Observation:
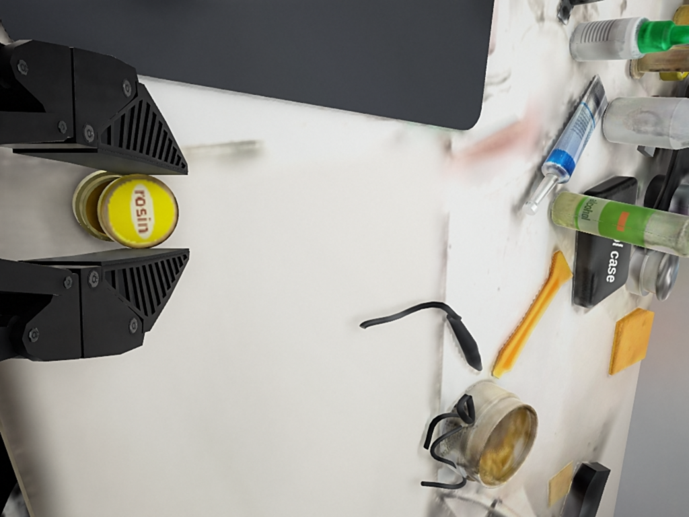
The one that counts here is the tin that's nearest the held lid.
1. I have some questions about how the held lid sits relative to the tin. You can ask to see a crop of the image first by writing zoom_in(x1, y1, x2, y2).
zoom_in(40, 90, 230, 280)
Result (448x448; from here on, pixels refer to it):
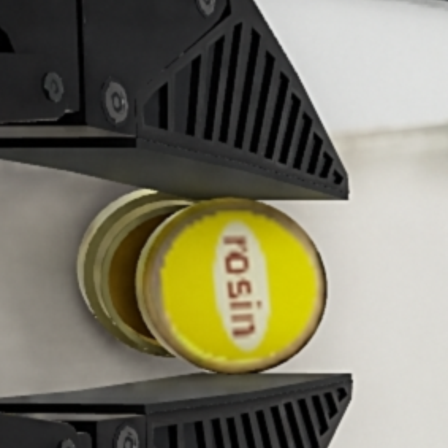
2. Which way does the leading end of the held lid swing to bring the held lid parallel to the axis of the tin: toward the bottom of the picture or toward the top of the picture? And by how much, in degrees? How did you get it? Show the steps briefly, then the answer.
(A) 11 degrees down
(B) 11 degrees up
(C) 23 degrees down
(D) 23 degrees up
Leading end at [229, 287]
10 mm back along its center line: [243, 286]
If it were straight, that would be at [245, 297]
The difference has a component of 11.2 px toward the top of the picture
At about 5.89 px/mm, that's 11.2 / 5.89 = 1.9 mm
Its back end leans asin(1.9 / 10) = 11° that way, so its leading end points toward the bottom of the picture
Answer: B
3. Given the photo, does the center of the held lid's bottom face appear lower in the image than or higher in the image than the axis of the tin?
Lower
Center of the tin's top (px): [185, 282]
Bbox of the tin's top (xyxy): [99, 204, 265, 356]
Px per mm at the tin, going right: 6.1
